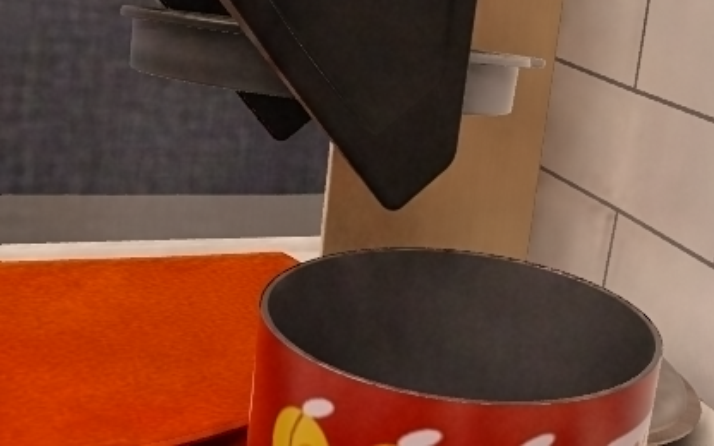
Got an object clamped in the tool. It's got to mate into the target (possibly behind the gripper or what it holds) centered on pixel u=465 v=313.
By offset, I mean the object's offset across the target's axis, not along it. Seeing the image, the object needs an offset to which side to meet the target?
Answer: The right
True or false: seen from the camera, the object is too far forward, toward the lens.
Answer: False
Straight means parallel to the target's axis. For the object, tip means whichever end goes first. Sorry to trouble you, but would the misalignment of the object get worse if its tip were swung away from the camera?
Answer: No
